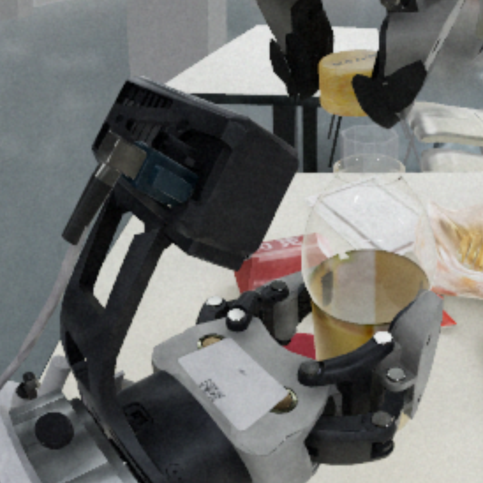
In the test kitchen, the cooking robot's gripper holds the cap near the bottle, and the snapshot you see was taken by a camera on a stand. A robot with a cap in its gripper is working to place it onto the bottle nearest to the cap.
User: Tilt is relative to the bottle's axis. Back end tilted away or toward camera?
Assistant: toward
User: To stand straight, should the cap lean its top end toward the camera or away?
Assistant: away
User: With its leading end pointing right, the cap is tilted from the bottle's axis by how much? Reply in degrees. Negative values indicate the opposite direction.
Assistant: 3
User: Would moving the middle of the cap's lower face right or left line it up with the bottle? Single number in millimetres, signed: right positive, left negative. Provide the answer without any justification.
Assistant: 5
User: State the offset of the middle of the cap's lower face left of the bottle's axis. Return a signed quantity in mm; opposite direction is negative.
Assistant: 5
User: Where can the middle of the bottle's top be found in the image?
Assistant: (369, 133)
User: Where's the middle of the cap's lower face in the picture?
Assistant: (357, 101)
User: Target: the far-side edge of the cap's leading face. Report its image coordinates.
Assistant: (358, 87)
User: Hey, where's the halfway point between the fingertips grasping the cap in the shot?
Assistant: (361, 97)
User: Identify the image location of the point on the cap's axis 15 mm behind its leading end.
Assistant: (356, 64)
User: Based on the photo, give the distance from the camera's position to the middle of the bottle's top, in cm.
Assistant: 18.5 cm
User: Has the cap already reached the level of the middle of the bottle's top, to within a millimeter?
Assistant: no
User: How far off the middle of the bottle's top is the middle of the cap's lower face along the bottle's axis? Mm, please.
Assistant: 14 mm
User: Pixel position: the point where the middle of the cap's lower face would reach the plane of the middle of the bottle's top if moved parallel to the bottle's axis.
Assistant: (357, 136)
